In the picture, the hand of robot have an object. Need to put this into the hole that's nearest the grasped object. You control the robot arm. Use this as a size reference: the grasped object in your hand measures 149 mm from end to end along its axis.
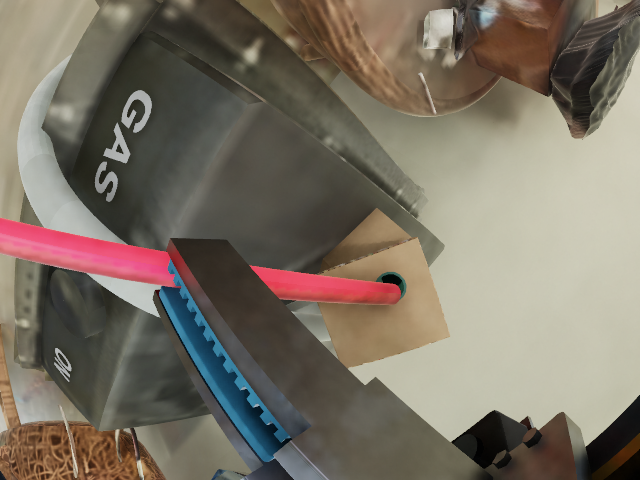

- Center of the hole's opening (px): [390, 287]
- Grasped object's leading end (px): [391, 294]
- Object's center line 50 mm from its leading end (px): [308, 287]
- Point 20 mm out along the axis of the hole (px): [389, 295]
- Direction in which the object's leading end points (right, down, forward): [0.74, 0.18, 0.65]
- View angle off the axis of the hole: 9°
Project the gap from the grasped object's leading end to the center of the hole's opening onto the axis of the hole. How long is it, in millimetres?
Can't tell exactly when looking along the axis: about 0 to 9 mm. A side view would settle it.
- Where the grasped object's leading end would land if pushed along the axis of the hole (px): [391, 292]
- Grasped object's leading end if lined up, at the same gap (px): [390, 288]
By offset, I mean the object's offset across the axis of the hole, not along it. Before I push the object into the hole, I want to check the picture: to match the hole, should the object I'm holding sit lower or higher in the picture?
higher
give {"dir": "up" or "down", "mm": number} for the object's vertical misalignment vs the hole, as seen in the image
{"dir": "down", "mm": 3}
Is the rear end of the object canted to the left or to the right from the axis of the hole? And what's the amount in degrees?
Left, 33°
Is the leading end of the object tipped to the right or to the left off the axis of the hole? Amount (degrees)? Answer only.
Right, 33°
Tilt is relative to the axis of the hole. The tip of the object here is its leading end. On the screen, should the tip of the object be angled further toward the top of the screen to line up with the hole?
Yes
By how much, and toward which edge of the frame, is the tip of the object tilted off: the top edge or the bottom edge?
11° toward the bottom edge
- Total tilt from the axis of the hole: 35°
